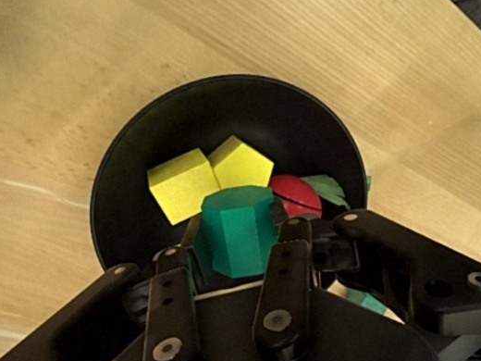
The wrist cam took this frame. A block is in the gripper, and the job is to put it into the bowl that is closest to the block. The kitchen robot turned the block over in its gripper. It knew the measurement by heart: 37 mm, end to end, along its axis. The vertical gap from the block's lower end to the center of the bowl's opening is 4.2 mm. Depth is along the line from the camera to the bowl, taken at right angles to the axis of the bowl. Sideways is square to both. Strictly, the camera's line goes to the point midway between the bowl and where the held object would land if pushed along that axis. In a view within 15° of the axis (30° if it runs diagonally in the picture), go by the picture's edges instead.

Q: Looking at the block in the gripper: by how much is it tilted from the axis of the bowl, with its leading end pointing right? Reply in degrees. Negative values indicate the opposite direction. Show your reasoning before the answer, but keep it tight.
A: Leading end at (242, 215)
30 mm back along its center line: (242, 237)
If it were straight, that would be at (254, 237)
The difference has a component of 10.2 px left
At about 1.97 px/mm, that's 10.2 / 1.97 = 5.2 mm
Its rear end leans asin(5.2 / 30) = 10° that way, so its leading end points right
Final answer: +10
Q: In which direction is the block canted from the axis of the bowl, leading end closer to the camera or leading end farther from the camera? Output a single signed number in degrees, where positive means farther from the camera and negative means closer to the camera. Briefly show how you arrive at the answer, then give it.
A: Leading end at (242, 215)
30 mm back along its center line: (242, 237)
If it were straight, that would be at (254, 237)
The difference has a component of 4.9 px closer to the camera
At about 1.72 px/mm, that's 4.9 / 1.72 = 2.8 mm
Its rear end leans asin(2.8 / 30) = 5° that way, so its leading end points farther from the camera
Final answer: +5
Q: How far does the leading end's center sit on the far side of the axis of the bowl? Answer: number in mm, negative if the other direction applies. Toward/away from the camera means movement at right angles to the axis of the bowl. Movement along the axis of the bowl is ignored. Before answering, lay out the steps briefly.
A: Leading end at (242, 215), bowl at (243, 223)
Gap along the axis ≈ 4.2 mm
Pushed straight in, it lands at (241, 213)
Its miss has a component of 10.3 px closer to the camera
Scale that way ≈ 1.47 px/mm
Offset = 10.3 / 1.47 = 7.0 mm
Final answer: -7.0
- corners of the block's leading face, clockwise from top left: (222, 188), (253, 184), (261, 241), (232, 245)
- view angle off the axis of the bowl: 26°
